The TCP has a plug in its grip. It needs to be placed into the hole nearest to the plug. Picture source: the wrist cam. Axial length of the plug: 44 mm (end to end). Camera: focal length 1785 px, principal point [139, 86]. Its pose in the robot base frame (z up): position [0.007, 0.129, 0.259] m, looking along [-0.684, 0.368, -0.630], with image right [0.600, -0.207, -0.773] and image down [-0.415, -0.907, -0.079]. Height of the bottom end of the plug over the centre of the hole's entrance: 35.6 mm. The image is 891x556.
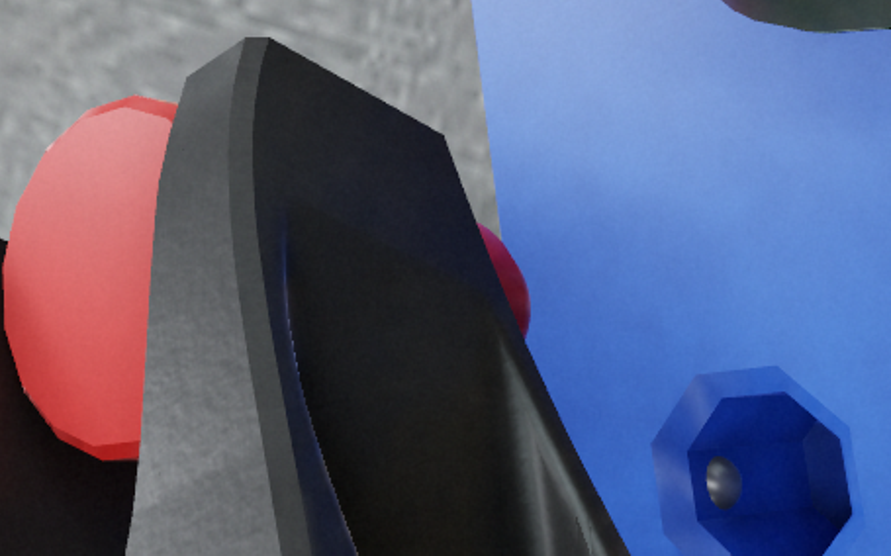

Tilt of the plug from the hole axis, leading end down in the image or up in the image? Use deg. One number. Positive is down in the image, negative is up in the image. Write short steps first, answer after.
Leading end at [474, 310]
30 mm back along its center line: [242, 287]
If it were straight, that would be at [223, 310]
The difference has a component of 20.2 px up in the image
At about 12.91 px/mm, that's 20.2 / 12.91 = 1.6 mm
Its rear end leans asin(1.6 / 30) = 3° that way, so its leading end points down in the image
Final answer: 3
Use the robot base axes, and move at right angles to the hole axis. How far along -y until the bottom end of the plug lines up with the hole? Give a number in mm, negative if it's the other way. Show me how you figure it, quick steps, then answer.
Move down in the image ≈ 17.1 mm, along [-0.25, -0.97, 0.00]
Move farther from the camera ≈ -3.5 mm, along [-0.97, 0.25, 0.00]
y: 17.1 × -0.97 + -3.5 × 0.25 = -17.5 mm
Final answer: 17.5
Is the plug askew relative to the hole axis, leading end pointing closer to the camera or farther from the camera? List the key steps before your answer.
If it were straight, the plug would be seen about 40° from end-on
It's seen about 36° from end-on
Its rear end leans 40 - 36 = 4° closer to the camera, so its leading end points farther from the camera
Final answer: Farther
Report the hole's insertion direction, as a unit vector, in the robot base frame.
[0.00, 0.00, -1.00]
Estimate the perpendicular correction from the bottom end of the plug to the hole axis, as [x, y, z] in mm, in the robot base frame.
[-0.9, -17.4, 0.0]
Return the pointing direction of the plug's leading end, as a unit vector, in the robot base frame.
[-0.08, -0.03, -1.00]
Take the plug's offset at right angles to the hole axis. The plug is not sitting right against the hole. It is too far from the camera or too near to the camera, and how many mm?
Too far from the camera, by 3.5 mm.
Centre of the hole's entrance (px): [753, 482]
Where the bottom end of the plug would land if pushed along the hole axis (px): [703, 310]
